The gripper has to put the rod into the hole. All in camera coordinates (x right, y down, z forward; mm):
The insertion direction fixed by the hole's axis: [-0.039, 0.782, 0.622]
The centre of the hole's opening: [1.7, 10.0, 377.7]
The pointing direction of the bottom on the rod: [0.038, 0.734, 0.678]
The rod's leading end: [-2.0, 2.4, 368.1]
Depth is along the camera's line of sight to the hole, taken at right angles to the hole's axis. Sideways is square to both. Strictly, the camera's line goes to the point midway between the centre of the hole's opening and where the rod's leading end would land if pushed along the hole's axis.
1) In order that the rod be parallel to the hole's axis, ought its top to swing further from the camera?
yes

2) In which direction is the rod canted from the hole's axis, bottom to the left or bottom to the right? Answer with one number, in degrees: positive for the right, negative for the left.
4

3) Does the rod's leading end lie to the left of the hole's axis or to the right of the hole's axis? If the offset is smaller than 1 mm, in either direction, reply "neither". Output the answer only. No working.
left

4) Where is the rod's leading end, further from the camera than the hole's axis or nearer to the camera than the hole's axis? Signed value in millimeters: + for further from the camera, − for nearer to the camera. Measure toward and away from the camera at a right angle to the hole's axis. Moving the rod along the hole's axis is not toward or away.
-2.9
